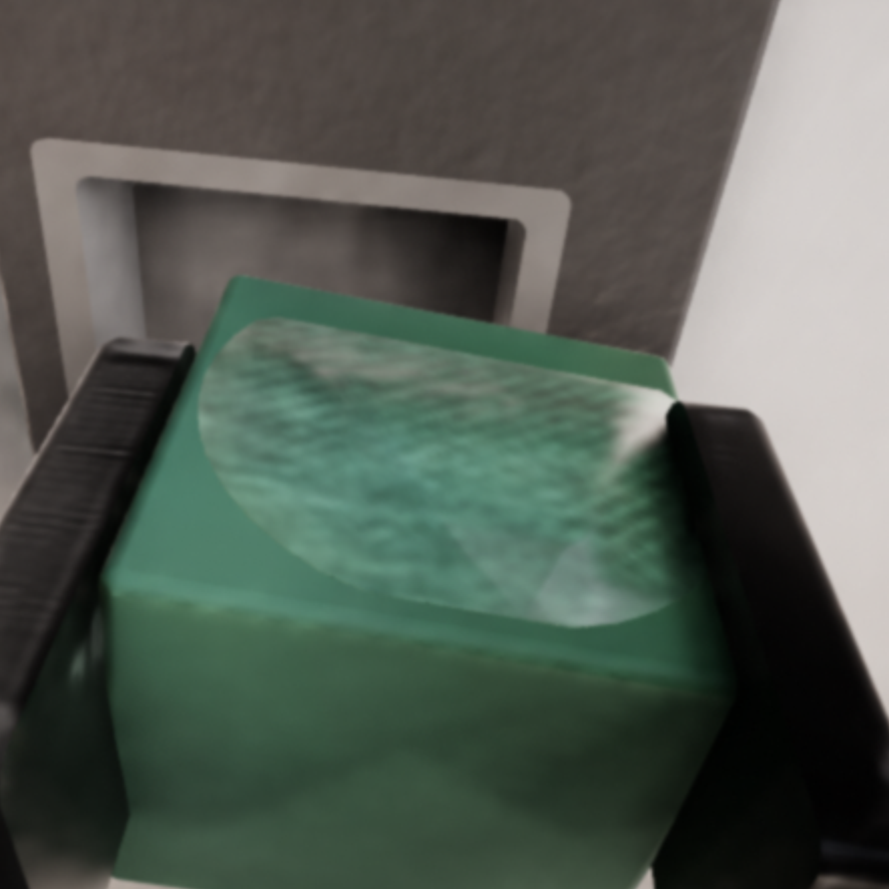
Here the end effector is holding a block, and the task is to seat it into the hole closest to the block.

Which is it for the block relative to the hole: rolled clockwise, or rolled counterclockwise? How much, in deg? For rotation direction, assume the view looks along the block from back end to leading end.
clockwise, 6°
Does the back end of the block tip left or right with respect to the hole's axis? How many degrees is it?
left, 1°
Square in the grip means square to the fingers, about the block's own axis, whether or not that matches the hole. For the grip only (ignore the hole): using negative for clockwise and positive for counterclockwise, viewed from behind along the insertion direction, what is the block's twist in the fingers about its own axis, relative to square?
-5°
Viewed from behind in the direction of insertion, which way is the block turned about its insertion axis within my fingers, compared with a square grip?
Clockwise
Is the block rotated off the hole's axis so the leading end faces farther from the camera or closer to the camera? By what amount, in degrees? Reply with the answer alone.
closer, 1°
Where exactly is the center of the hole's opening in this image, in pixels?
[298, 365]
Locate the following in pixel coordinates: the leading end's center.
[418, 458]
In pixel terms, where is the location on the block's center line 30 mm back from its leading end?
[398, 725]
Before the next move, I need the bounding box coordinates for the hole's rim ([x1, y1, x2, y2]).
[73, 174, 528, 517]
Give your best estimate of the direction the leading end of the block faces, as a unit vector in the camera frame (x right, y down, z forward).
[0.05, -0.62, 0.78]
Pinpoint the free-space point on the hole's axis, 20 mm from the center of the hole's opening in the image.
[269, 482]
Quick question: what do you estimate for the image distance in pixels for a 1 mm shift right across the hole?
9.6
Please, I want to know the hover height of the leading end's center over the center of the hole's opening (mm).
16 mm
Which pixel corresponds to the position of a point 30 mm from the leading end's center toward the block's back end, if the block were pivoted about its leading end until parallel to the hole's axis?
[403, 722]
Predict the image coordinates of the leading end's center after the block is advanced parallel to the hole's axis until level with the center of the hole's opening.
[423, 369]
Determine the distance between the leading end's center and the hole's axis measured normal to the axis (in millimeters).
13 mm
